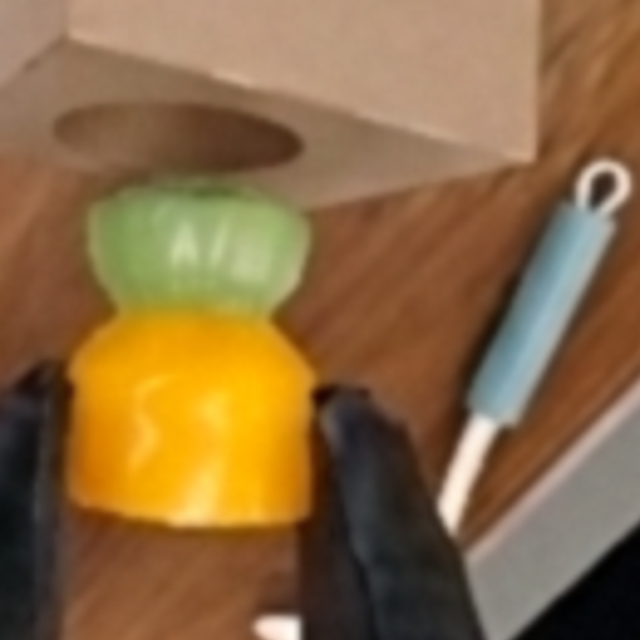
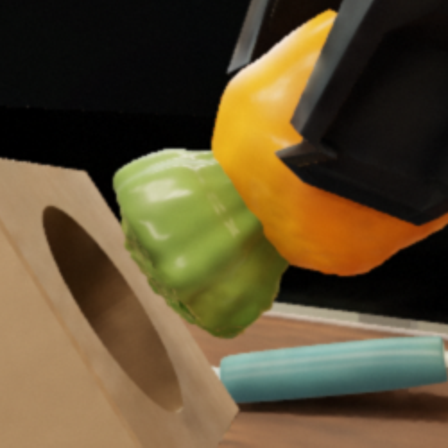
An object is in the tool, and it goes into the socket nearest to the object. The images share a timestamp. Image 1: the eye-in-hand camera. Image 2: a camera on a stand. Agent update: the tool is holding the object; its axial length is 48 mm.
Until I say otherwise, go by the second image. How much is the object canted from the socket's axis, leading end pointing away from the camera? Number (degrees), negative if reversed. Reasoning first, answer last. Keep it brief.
If it were straight, the object would be seen about 79° from end-on
It's seen about 81° from end-on
Its rear end leans 81 - 79 = 2° away from the camera, so its leading end points towards the camera
Answer: -2

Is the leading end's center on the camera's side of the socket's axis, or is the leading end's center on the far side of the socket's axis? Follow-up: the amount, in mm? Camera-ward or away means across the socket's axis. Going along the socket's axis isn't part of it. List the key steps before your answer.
The second image: leading end at [142, 271], socket at [114, 306]
The first image: leading end at [204, 184], socket at [176, 142]
Let g be the gap along the axis, d the offset away from the second image's camera, and s the offset downward in the second image
s ≈ -2.3 mm
In the second image it looks 7.0 mm out along the axis: 0.97 g + 0.23 d = 7.0
In the first image it looks 4.7 mm across the axis (right is positive): 0.9 d - 0.43 s = 4.7
Solving: g = 6.2 mm, d = 4.1 mm
Answer: 4.1 mm to the far side

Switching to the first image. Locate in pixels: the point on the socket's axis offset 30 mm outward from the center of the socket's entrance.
[159, 340]

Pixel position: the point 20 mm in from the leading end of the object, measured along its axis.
[195, 317]

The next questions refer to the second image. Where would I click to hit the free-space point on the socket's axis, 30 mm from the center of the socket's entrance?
[276, 202]

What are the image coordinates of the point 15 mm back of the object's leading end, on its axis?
[223, 222]

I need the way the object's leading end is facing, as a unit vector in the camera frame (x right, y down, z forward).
[-0.82, 0.53, 0.21]

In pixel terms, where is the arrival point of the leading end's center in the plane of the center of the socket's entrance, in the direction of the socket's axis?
[111, 291]

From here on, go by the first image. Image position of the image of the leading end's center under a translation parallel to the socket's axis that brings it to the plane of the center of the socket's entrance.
[207, 144]
